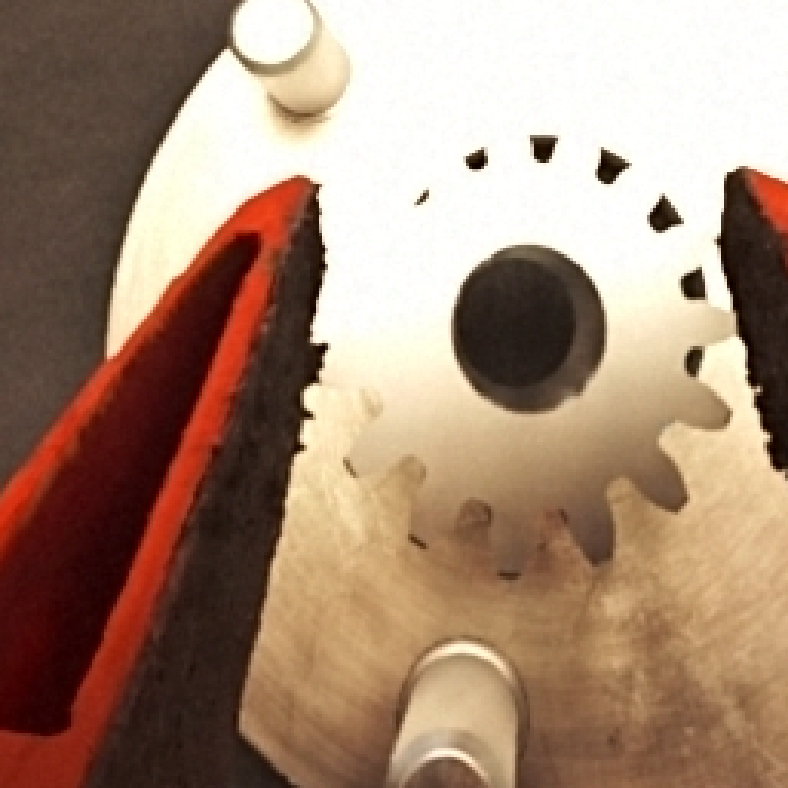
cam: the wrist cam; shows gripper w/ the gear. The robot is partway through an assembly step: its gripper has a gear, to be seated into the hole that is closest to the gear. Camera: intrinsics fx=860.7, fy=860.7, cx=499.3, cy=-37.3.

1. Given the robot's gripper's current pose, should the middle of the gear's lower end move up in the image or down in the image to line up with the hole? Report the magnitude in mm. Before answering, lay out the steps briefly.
Lower end at (516, 321), hole at (544, 295)
Gap along the axis ≈ 26.3 mm
Pushed straight in, it lands at (518, 322)
Its miss has a component of 26.7 px down in the image
Scale that way ≈ 6.92 px/mm
Offset = 26.7 / 6.92 = 3.9 mm
Final answer: 3.9 mm up
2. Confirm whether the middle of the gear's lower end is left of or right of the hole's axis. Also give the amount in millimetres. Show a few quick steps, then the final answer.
Lower end at (516, 321), hole at (544, 295)
Gap along the axis ≈ 26.3 mm
Pushed straight in, it lands at (518, 322)
Its miss has a component of 26.0 px left
Scale that way ≈ 6.43 px/mm
Offset = 26.0 / 6.43 = 4.0 mm
Final answer: 4.0 mm left
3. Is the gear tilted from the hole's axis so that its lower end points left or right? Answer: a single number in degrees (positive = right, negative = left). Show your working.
Lower end at (516, 321)
20 mm back along its center line: (525, 324)
If it were straight, that would be at (512, 319)
The difference has a component of 12.7 px right
At about 9.5 px/mm, that's 12.7 / 9.5 = 1.3 mm
Its tail end leans asin(1.3 / 20) = 4° that way, so its lower end points left
Final answer: -4
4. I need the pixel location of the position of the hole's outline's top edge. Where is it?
(541, 133)
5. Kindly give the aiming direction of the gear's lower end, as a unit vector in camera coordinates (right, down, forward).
[-0.03, 0.37, 0.93]
